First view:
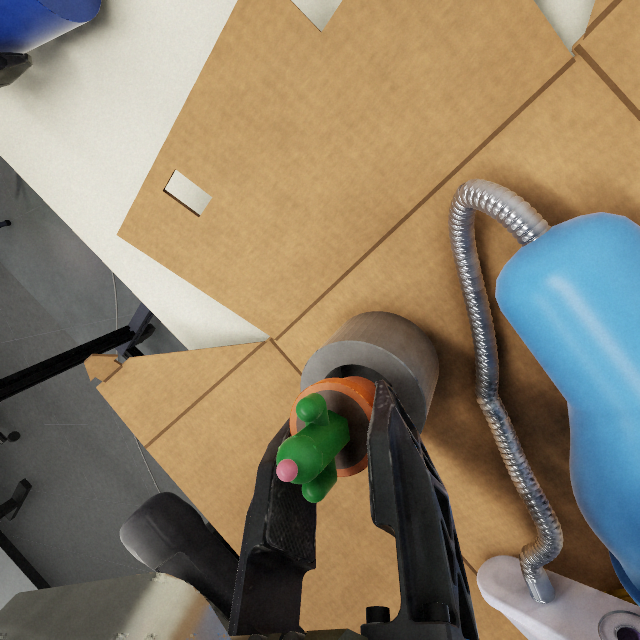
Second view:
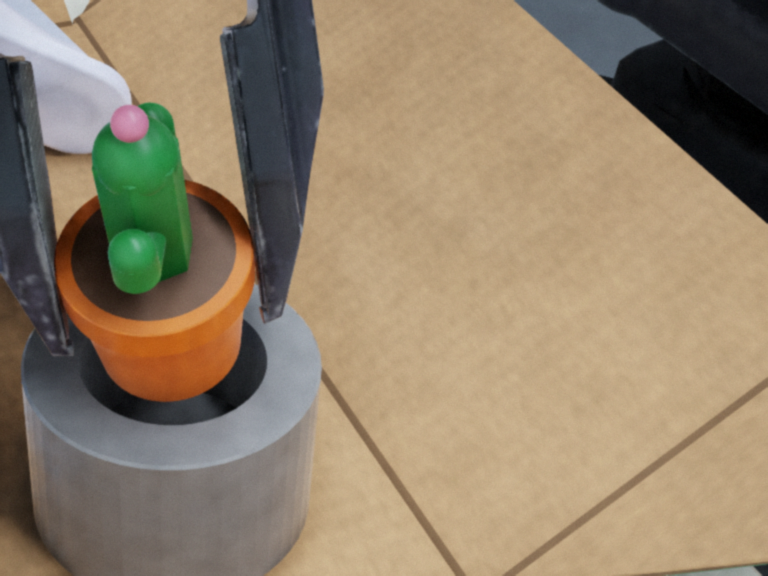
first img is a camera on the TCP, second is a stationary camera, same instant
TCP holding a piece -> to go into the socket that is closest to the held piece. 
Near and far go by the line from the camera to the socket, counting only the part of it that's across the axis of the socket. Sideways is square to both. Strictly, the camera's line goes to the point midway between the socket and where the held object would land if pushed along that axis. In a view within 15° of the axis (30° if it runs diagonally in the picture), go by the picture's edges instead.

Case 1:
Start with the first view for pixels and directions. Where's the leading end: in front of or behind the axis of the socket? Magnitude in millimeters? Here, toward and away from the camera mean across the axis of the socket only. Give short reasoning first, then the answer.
The first view: leading end at (357, 407), socket at (358, 401)
The second view: leading end at (170, 341), socket at (173, 358)
Let g be the gap along the axis, d the offset away from the first view's camera, and s the offset to the right in the first view
s ≈ 0.5 mm
In the first view it looks 2.3 mm out along the axis: 0.6 g + 0.8 d = 2.3
In the second view it looks -0.6 mm across the axis (right is positive): 0.74 d - 0.67 s = -0.6
Solving: g = 4.3 mm, d = -0.4 mm
So: In front, 0.4 mm

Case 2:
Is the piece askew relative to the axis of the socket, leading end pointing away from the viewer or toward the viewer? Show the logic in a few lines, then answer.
Leading end at (357, 407)
50 mm back along its center line: (307, 452)
If it were straight, that would be at (307, 491)
The difference has a component of 27.1 px toward the viewer
At about 2.2 px/mm, that's 27.1 / 2.2 = 12.3 mm
Its back end leans asin(12.3 / 50) = 14° that way, so its leading end points away from the viewer
So: Away
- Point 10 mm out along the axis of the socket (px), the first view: (351, 414)
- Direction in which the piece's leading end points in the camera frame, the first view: [0.40, -0.07, 0.91]
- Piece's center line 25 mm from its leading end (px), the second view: (156, 266)
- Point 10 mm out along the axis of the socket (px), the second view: (173, 319)
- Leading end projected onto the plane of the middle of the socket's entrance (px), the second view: (170, 357)
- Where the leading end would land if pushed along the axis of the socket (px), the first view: (360, 402)

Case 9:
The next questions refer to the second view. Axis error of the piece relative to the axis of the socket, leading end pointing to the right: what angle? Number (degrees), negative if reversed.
6

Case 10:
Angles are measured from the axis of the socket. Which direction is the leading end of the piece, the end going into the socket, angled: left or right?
right
